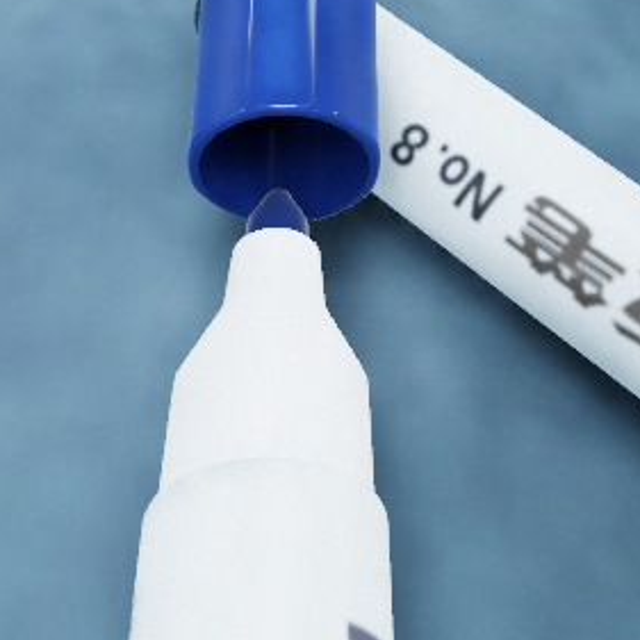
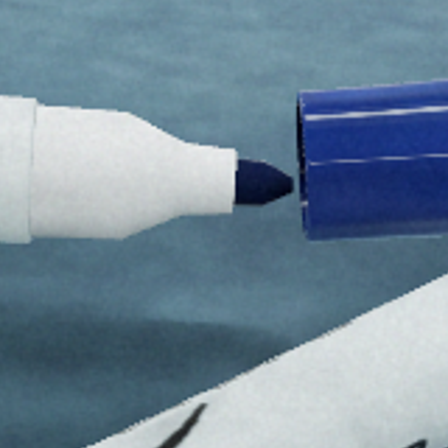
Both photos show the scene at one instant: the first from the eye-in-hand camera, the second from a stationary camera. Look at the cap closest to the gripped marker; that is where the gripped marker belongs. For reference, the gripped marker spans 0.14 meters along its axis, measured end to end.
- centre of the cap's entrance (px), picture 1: [284, 169]
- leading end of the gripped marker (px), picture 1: [278, 195]
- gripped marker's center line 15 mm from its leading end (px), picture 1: [272, 364]
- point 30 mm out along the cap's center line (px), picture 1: [274, 588]
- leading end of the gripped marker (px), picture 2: [292, 185]
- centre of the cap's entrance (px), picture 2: [301, 167]
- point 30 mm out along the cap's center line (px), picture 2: [3, 186]
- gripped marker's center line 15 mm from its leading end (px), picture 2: [143, 177]
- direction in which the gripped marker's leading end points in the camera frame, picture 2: [1.00, 0.05, 0.00]
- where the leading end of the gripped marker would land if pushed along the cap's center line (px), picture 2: [302, 184]
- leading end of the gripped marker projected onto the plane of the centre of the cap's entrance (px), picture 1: [278, 184]
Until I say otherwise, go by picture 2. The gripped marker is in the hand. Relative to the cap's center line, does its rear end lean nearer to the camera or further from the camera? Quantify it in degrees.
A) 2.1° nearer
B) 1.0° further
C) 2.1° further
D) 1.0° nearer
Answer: A
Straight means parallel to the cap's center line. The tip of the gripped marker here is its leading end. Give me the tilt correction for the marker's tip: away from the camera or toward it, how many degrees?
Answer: Toward the camera, 2.1°
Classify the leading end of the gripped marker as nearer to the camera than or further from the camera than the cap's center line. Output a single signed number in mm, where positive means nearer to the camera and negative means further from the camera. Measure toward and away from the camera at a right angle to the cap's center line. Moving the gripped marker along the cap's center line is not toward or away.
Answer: -1
